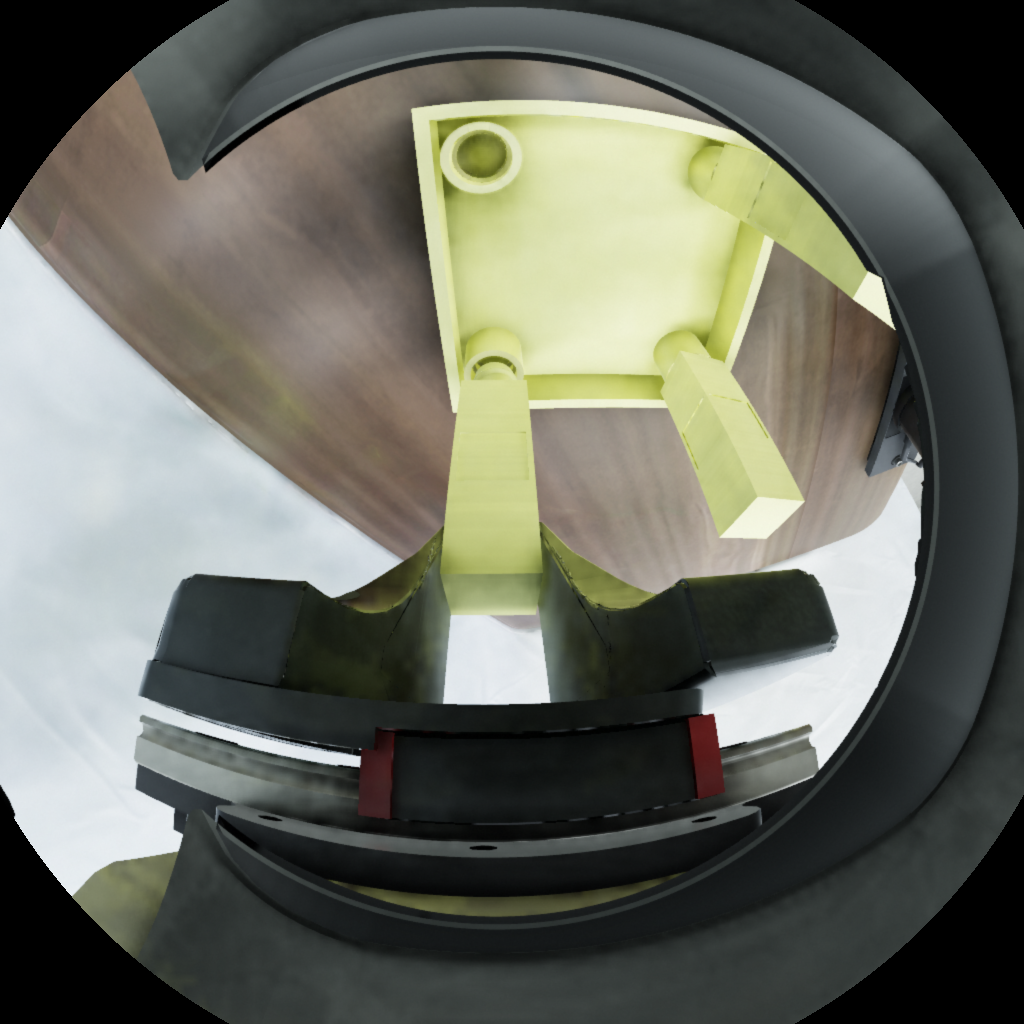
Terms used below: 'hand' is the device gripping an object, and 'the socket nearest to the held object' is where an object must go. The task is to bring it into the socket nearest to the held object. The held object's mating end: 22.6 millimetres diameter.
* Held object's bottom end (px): (494, 377)
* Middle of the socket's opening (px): (493, 375)
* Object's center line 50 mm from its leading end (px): (493, 439)
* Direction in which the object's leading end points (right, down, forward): [-0.02, -0.78, 0.62]
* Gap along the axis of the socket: 3.0 mm
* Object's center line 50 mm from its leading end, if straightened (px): (495, 444)
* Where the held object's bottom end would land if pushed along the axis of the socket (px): (494, 374)

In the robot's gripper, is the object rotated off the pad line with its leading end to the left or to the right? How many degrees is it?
0 degrees

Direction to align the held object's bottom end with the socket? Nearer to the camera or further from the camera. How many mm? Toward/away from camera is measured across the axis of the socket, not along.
Further, 0.4 mm

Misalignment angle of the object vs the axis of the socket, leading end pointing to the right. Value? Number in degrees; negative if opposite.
1

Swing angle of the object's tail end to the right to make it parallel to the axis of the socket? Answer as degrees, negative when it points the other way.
1

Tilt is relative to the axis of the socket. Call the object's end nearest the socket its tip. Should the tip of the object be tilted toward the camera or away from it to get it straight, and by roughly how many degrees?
Toward the camera, 3°
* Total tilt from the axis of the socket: 3 degrees
